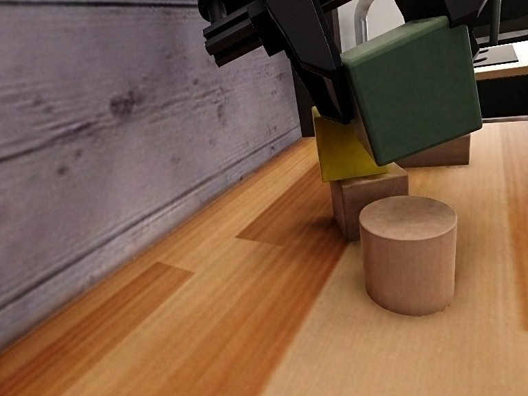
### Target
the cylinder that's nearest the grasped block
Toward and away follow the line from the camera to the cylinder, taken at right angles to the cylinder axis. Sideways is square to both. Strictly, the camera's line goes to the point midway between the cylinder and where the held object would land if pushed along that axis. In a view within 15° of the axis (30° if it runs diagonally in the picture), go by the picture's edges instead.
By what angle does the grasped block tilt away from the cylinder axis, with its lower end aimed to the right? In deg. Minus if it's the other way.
12
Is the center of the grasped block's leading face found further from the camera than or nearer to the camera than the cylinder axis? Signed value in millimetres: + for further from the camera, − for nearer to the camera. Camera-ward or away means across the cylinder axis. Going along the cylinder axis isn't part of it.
3.8
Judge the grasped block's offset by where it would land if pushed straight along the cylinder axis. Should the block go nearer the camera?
Yes
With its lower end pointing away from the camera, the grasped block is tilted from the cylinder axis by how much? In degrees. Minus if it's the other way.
5
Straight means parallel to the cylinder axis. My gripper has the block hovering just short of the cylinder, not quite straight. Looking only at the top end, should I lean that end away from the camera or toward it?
Away from the camera.
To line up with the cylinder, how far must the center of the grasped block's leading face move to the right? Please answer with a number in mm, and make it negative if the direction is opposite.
-1.9
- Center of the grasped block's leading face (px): [410, 134]
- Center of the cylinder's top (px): [405, 214]
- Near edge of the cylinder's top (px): [405, 239]
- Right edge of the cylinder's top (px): [457, 214]
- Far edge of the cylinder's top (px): [405, 194]
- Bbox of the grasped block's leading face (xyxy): [356, 107, 486, 168]
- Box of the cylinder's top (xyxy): [358, 195, 457, 239]
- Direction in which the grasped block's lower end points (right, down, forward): [0.41, 0.83, 0.38]
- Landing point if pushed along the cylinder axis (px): [411, 208]
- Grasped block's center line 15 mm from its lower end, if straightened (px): [409, 81]
